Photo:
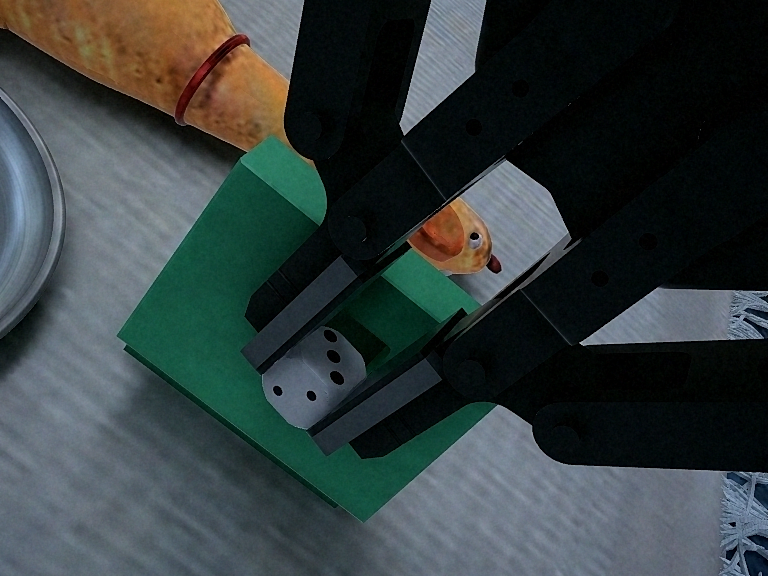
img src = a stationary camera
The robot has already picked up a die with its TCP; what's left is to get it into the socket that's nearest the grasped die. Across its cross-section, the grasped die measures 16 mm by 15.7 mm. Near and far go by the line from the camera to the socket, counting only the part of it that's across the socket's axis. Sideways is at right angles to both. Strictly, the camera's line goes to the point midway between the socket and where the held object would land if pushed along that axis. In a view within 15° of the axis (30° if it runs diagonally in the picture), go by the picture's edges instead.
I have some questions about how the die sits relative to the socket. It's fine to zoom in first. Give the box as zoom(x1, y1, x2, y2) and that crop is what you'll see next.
zoom(230, 240, 480, 490)
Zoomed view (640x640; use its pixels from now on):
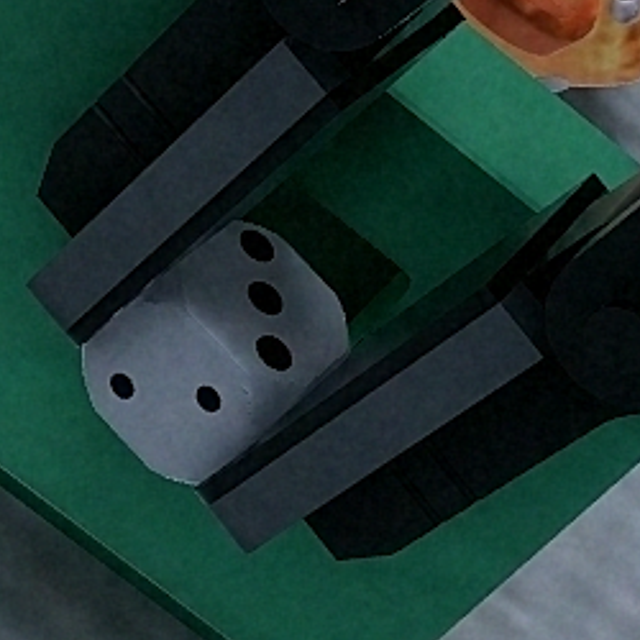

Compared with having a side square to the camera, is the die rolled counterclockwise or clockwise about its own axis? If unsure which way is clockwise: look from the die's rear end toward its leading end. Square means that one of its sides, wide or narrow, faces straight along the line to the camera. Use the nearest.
Counterclockwise

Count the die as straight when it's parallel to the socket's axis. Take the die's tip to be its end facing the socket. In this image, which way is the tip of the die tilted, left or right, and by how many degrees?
Right, 15 degrees

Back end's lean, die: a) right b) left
b

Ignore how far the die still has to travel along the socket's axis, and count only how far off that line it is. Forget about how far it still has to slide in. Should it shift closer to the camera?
No

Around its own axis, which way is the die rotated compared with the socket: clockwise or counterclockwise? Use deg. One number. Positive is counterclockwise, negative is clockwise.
0

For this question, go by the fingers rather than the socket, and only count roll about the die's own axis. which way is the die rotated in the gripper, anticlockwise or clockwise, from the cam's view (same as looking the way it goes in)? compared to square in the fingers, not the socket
anticlockwise

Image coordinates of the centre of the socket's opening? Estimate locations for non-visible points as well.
[259, 280]

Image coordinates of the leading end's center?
[264, 313]

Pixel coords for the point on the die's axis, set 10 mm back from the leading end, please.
[204, 361]

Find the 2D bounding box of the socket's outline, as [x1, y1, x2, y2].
[108, 134, 417, 417]

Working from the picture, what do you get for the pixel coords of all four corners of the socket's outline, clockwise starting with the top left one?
[233, 134], [417, 281], [285, 417], [108, 280]

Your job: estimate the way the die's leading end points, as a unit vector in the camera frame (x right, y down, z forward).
[0.45, -0.32, 0.83]

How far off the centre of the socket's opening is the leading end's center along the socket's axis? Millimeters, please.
9 mm

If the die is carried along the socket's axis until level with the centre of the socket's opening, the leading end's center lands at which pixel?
[292, 261]
